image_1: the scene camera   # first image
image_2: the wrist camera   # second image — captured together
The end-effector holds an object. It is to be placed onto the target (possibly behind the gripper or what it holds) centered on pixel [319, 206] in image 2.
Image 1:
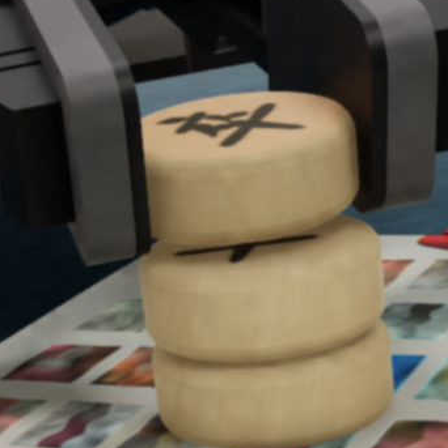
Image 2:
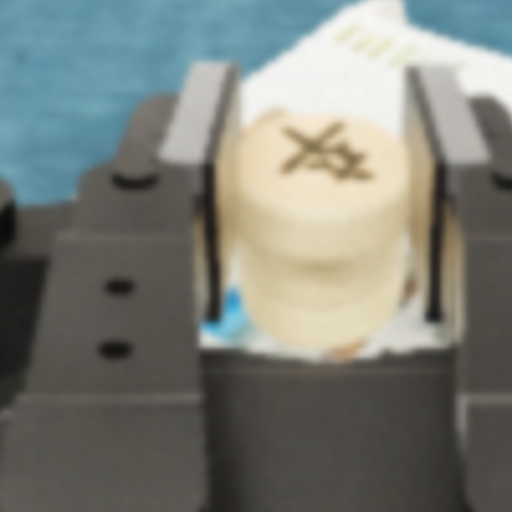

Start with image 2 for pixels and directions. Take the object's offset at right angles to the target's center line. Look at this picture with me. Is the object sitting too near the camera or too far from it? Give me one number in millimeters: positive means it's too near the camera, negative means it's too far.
+3.8 mm

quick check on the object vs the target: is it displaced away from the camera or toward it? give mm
toward the camera, 3.8 mm

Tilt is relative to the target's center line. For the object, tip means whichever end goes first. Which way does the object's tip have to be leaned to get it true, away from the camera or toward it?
Away

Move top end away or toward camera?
toward

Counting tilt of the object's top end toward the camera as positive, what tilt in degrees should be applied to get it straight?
6°
